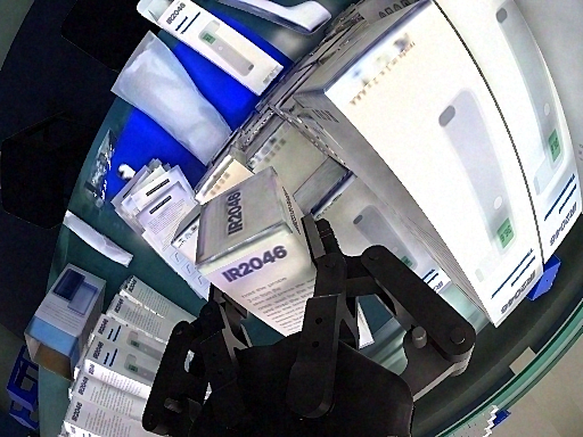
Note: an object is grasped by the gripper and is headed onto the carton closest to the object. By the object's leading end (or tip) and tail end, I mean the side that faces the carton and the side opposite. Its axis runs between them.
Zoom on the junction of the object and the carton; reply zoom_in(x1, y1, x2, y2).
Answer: zoom_in(60, 70, 380, 390)
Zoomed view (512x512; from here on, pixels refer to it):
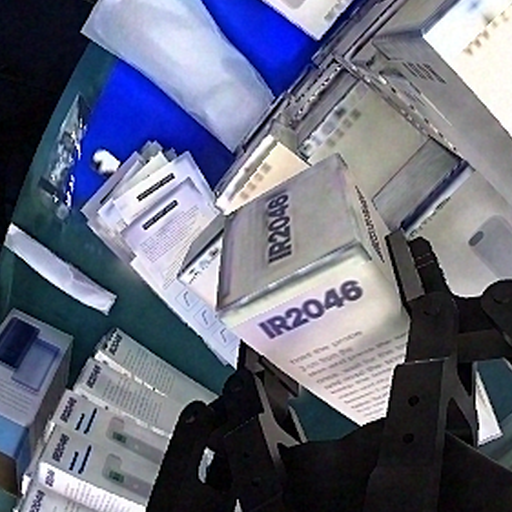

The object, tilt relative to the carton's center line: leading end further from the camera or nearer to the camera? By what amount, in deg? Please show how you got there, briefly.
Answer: Leading end at (382, 313)
20 mm back along its center line: (391, 348)
If it were straight, that would be at (391, 339)
The difference has a component of 9.3 px further from the camera
At about 1.76 px/mm, that's 9.3 / 1.76 = 5.3 mm
Its tail end leans asin(5.3 / 20) = 15° that way, so its leading end points nearer to the camera
Answer: nearer, 15 degrees

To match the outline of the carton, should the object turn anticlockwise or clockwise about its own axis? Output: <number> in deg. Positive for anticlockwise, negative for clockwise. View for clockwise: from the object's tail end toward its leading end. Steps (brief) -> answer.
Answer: Across its leading end, its midline runs from (338, 333) to (428, 291)
Matched to the carton, that would run from (348, 340) to (420, 283)
So it's rolled about 19° clockwise
Answer: 19

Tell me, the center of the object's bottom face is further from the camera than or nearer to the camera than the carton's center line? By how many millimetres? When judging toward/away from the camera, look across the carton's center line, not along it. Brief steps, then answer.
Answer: Leading end at (382, 313), carton at (366, 263)
Gap along the axis ≈ 45.2 mm
Pushed straight on, it lands at (368, 267)
Its miss has a component of 4.0 px further from the camera
Scale that way ≈ 1.58 px/mm
Offset = 4.0 / 1.58 = 2.5 mm
Answer: further, 2.5 mm
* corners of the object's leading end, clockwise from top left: (223, 215), (337, 150), (476, 367), (406, 397)
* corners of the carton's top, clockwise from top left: (267, 132), (491, 308), (439, 358), (211, 206)
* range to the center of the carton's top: 24.3 cm
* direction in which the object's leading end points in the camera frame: [-0.18, -0.64, 0.75]
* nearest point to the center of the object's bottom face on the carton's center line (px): (381, 309)
